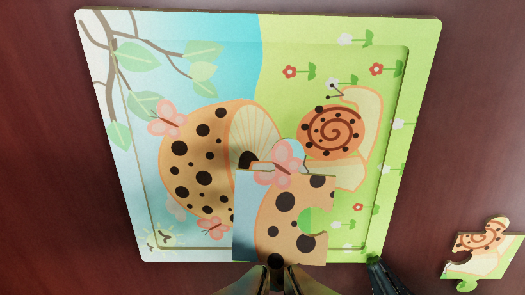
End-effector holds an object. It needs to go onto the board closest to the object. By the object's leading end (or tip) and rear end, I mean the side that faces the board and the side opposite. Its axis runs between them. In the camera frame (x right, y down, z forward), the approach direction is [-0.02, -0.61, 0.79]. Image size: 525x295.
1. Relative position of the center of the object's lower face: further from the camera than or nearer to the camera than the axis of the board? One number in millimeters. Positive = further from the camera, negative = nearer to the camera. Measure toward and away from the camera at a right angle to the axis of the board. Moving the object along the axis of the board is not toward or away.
0

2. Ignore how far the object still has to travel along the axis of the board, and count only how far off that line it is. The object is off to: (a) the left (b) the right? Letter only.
b

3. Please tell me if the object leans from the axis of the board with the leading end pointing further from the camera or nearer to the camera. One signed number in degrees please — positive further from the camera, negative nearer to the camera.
20

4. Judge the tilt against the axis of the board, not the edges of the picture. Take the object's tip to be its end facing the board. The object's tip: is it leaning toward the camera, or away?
away
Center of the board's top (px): (261, 163)
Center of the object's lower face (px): (282, 217)
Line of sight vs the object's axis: 23°
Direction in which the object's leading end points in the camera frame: [-0.03, -0.31, 0.95]
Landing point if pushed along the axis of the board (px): (280, 162)
